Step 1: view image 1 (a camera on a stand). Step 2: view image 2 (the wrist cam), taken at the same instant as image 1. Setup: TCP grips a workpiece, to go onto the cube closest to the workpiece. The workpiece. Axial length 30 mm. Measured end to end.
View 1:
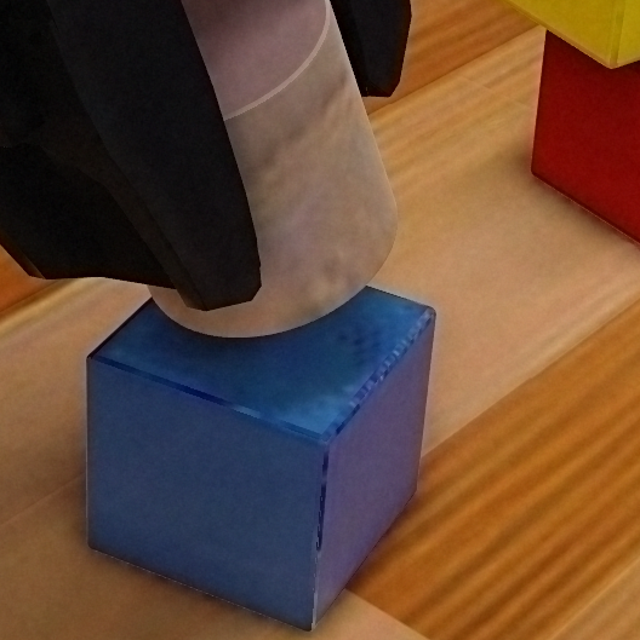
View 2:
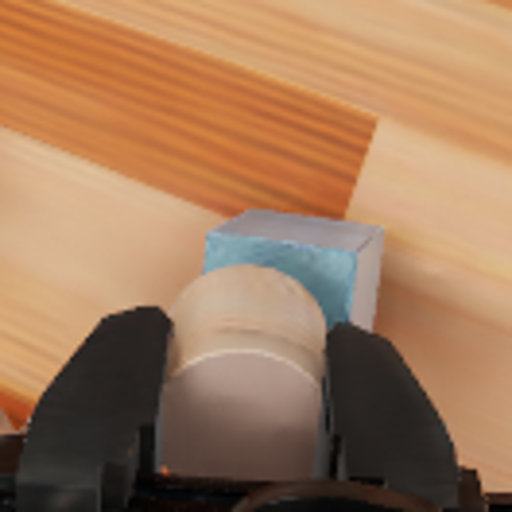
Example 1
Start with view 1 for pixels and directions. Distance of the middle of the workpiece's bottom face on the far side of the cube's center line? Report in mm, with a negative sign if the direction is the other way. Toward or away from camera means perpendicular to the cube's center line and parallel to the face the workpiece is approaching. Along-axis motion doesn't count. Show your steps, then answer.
View 1: leading end at (273, 245), cube at (267, 330)
View 2: leading end at (245, 336), cube at (272, 320)
Let g be the gap along the axis, d the offset away from view 1's camera, and s the offset to the right in view 1
s ≈ 0.3 mm
In view 1 it looks 9.6 mm out along the axis: 0.81 g + 0.58 d = 9.6
In view 2 it looks 5.5 mm out along the axis: 0.37 g + 0.85 d - 0.38 s = 5.5
Solving: g = 10.3 mm, d = 2.1 mm
Answer: 2.1

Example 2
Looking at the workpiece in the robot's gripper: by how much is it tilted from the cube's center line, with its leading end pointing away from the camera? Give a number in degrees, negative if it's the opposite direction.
10

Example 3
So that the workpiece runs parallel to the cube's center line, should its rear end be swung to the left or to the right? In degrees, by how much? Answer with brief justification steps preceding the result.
Leading end at (273, 245)
20 mm back along its center line: (221, 113)
If it were straight, that would be at (279, 90)
The difference has a component of 56.9 px to the left
At about 9.46 px/mm, that's 56.9 / 9.46 = 6.0 mm
Its rear end leans asin(6.0 / 20) = 17° that way, so its leading end points to the right
Answer: Right, 17°

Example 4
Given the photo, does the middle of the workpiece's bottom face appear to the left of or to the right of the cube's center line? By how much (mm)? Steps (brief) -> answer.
Leading end at (273, 245), cube at (267, 330)
Gap along the axis ≈ 10.3 mm
Pushed straight on, it lands at (270, 320)
Its miss has a component of 2.7 px to the right
Scale that way ≈ 8.8 px/mm
Offset = 2.7 / 8.8 = 0.3 mm
Answer: Right, 0.3 mm

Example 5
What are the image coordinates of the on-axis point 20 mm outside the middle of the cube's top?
(273, 181)

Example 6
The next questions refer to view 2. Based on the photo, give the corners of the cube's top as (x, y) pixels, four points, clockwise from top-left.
(204, 229), (358, 252), (339, 410), (191, 382)

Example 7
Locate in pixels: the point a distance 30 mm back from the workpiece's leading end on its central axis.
(241, 429)

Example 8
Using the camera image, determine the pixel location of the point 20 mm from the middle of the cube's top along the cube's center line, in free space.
(240, 350)

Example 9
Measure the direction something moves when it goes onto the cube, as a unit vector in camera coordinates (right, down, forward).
[0.36, -0.17, 0.92]

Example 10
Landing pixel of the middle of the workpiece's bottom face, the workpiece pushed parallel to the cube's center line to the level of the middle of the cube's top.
(261, 322)
